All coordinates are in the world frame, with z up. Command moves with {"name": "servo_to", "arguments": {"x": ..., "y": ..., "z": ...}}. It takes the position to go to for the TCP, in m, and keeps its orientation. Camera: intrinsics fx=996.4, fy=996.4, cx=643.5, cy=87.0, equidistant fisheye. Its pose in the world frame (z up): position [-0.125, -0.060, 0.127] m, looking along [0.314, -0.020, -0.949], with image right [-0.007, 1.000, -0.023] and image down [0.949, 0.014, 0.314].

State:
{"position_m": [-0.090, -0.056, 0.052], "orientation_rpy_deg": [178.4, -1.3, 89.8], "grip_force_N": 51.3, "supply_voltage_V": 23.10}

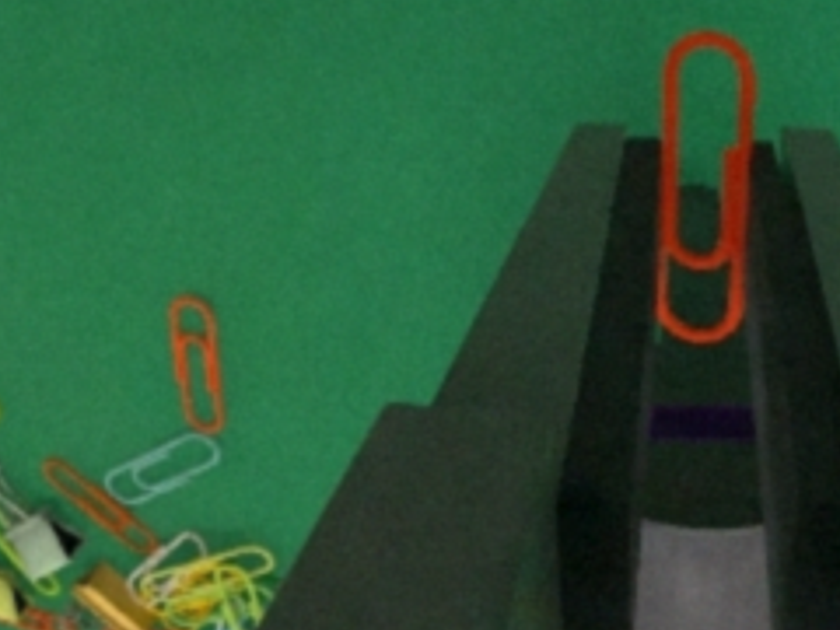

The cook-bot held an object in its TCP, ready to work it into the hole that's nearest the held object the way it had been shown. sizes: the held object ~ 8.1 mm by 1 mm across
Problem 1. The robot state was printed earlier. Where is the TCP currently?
[-0.090, -0.056, 0.052]
